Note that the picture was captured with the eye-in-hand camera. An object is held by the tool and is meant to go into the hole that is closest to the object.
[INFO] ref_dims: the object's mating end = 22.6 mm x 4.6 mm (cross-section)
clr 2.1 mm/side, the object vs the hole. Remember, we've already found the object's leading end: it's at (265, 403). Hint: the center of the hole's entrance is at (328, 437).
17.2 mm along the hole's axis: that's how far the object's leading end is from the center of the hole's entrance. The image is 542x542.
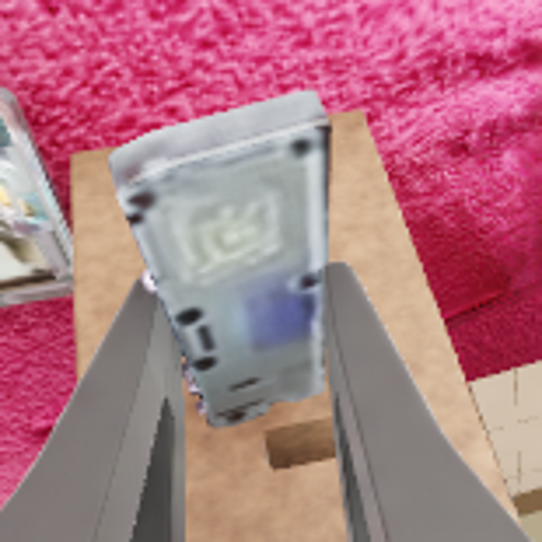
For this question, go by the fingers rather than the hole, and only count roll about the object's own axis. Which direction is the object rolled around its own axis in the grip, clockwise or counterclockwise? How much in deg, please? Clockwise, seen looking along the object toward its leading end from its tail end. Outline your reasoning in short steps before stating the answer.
Across its leading end, its midline runs from (215, 420) to (315, 387)
Square in the fingers, that would run from (213, 408) to (318, 399)
So it's rolled about 15° counterclockwise
=> Counterclockwise, 15°
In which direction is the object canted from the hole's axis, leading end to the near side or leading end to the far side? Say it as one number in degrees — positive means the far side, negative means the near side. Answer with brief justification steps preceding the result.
Leading end at (265, 403)
50 mm back along its center line: (232, 232)
If it were straight, that would be at (232, 198)
The difference has a component of 32.4 px to the near side
At about 6.24 px/mm, that's 32.4 / 6.24 = 5.2 mm
Its tail end leans asin(5.2 / 50) = 6° that way, so its leading end points to the far side
=> 6
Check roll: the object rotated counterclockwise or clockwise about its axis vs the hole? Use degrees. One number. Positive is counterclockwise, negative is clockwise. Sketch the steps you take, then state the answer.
Across its leading end, its midline runs from (215, 420) to (315, 387)
Matched to the hole, that would run from (213, 414) to (317, 393)
So it's rolled about 8° counterclockwise
=> 8
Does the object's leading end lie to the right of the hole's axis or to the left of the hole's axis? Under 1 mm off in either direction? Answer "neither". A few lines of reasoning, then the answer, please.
Leading end at (265, 403), hole at (328, 437)
Gap along the axis ≈ 17.2 mm
Pushed straight in, it lands at (272, 447)
Its miss has a component of 56.7 px left
Scale that way ≈ 5.16 px/mm
Offset = 56.7 / 5.16 = 11.0 mm
=> Left
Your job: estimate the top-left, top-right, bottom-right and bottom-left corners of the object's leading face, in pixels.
(211, 409), (310, 375), (319, 398), (218, 432)
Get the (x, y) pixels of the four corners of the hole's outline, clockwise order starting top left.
(256, 431), (389, 404), (401, 444), (264, 473)
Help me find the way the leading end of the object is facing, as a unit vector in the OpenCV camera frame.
[0.00, 0.49, 0.87]
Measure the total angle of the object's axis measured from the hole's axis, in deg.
6°
